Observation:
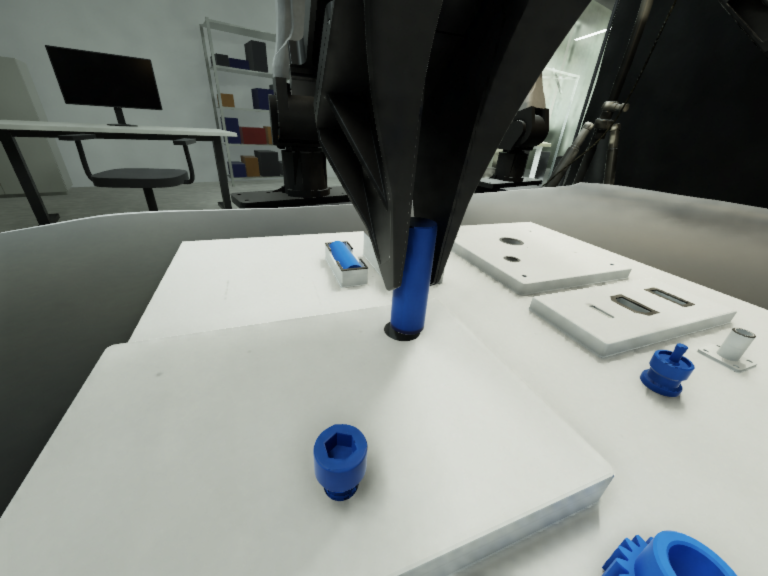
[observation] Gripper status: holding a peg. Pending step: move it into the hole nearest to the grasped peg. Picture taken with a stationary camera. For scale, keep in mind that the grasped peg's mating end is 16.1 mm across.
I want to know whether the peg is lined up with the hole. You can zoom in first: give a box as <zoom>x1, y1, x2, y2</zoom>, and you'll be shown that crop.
<zoom>310, 200, 490, 380</zoom>
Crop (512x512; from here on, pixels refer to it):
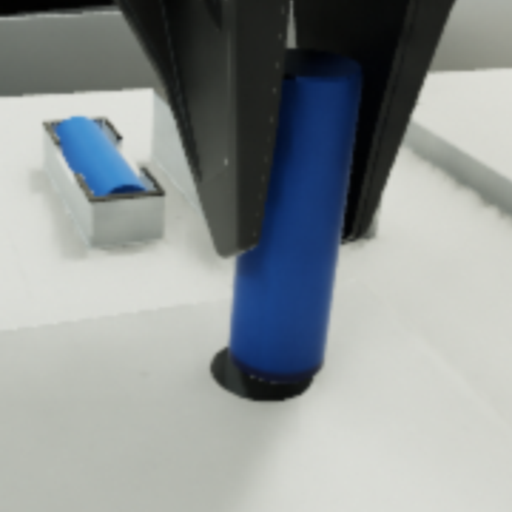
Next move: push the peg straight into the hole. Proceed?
No. Move the peg 2.0 mm left and 3.7 mm towards the camera. Then push it straight in.
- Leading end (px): [275, 356]
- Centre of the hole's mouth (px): [262, 369]
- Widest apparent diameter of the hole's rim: 103 px
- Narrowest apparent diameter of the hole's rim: 59 px
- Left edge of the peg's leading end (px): [227, 351]
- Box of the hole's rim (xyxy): [211, 341, 313, 401]
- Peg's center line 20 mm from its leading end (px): [287, 250]
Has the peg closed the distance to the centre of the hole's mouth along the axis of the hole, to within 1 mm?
Yes
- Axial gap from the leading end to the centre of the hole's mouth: 0.3 mm
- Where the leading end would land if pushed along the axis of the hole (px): [275, 358]
